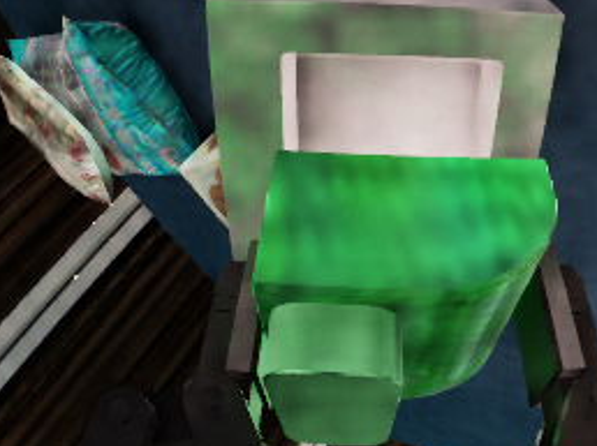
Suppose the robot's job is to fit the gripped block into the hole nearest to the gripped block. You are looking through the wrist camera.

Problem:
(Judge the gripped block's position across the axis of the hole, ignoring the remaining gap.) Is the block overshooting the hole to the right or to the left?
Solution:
right
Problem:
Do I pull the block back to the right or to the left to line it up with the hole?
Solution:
left
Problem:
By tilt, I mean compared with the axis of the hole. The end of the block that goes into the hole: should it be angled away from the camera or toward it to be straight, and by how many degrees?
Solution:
Away from the camera, 15°
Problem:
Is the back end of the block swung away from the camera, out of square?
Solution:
Yes
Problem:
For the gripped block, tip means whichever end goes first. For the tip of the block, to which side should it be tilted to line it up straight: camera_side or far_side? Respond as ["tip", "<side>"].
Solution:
["tip", "far_side"]
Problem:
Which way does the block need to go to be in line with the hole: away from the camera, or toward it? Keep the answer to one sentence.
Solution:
It needs to go toward the camera.
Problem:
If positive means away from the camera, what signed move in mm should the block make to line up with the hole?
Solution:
-4 mm
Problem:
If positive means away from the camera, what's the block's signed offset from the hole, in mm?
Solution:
+4 mm
